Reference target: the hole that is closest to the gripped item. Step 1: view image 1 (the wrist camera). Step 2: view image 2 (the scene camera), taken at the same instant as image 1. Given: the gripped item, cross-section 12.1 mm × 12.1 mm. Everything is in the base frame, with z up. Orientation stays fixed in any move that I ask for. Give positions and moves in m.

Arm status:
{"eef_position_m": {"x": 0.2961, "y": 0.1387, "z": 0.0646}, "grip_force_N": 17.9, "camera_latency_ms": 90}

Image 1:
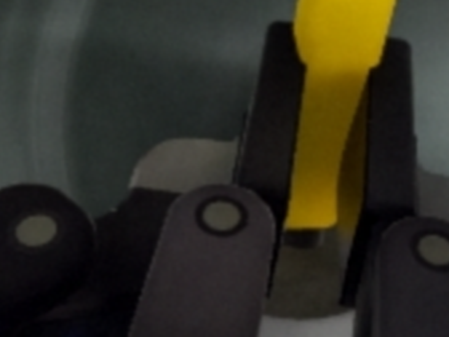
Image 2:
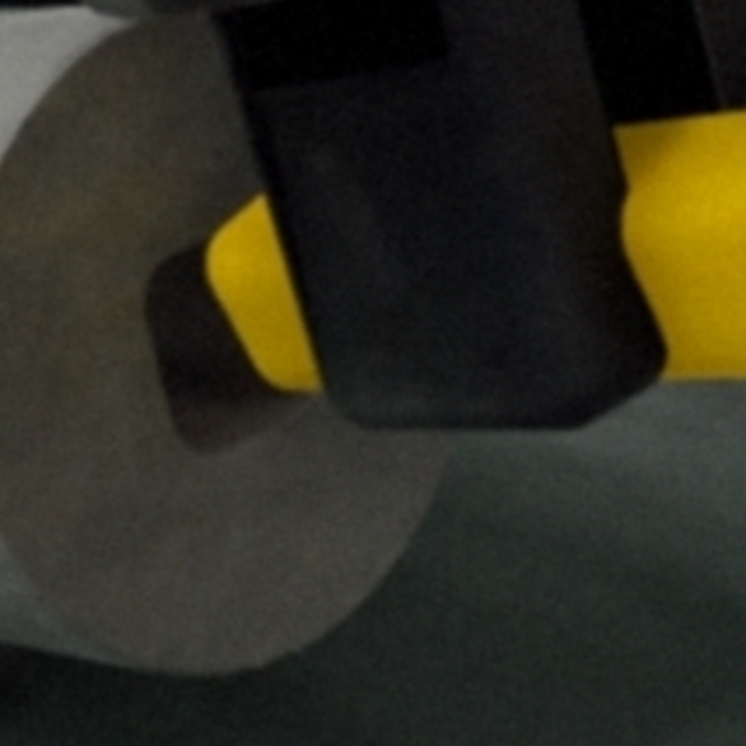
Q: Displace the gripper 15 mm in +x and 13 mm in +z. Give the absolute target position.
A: {"x": 0.3111, "y": 0.1387, "z": 0.0776}
